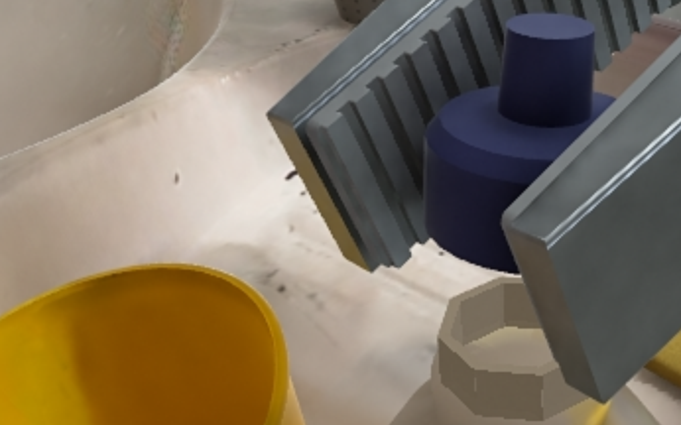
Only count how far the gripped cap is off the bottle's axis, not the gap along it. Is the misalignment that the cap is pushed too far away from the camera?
No
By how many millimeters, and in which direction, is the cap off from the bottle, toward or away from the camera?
1.5 mm toward the camera
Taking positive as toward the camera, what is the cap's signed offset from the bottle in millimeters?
+1.5 mm
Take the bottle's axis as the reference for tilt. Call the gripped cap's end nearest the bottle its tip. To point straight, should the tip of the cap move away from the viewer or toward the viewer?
away
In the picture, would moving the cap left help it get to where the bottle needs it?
Yes
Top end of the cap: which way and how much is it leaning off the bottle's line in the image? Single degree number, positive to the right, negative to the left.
4°
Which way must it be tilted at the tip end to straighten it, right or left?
right
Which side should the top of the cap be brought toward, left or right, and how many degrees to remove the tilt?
Left, 4°
